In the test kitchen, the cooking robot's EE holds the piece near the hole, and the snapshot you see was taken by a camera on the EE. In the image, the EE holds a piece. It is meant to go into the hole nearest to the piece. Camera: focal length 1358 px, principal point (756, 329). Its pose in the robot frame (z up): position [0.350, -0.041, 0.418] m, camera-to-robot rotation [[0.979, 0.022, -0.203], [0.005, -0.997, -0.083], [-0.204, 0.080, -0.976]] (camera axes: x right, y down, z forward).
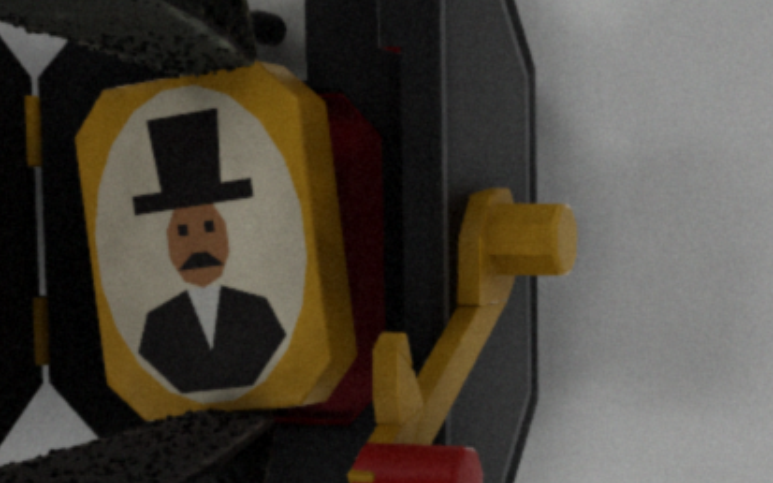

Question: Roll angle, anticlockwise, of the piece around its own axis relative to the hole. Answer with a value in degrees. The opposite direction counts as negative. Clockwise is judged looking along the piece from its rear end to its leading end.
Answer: 8

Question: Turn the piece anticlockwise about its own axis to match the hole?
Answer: no

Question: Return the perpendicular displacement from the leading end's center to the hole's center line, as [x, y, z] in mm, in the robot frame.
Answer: [-0.4, -2.4, 0.0]

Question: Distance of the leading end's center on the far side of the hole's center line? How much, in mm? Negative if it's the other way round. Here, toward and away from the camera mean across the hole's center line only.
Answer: -0.5

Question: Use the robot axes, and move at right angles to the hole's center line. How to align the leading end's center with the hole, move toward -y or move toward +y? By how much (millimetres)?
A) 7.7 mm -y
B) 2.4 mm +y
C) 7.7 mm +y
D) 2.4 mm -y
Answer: D

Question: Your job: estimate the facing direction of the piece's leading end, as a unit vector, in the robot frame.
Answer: [0.08, -0.02, -1.00]

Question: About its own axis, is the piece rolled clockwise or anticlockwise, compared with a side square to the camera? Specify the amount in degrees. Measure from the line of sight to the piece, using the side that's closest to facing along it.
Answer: 7 deg anticlockwise

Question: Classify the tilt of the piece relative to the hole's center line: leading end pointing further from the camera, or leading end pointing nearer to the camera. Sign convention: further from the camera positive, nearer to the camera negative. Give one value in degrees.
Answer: -4

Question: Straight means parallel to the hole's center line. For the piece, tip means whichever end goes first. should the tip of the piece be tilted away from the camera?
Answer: yes

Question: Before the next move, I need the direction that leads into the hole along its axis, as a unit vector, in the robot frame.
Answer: [0.00, 0.00, -1.00]

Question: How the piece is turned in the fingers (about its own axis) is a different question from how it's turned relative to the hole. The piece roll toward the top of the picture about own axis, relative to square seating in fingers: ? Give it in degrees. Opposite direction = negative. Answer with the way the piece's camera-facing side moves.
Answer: 6

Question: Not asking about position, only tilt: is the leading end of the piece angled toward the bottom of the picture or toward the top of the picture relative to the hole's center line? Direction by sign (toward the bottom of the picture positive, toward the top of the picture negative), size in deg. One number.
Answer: 1

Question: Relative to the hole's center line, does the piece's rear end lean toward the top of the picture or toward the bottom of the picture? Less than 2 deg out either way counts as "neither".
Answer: neither

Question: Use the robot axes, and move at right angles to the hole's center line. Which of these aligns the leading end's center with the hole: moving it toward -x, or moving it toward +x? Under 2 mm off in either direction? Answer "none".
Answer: none

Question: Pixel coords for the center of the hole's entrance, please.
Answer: (260, 260)

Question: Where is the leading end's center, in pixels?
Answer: (230, 245)

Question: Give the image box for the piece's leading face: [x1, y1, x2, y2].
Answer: [102, 59, 364, 419]

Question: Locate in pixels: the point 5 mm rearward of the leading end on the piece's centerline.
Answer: (207, 245)

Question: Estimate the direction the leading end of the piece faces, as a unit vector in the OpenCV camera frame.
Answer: [0.28, -0.06, 0.96]

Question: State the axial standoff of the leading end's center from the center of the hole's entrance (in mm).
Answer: 8.2

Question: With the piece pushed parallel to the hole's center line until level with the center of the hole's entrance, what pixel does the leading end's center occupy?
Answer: (262, 244)

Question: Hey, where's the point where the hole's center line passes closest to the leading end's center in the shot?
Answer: (228, 261)
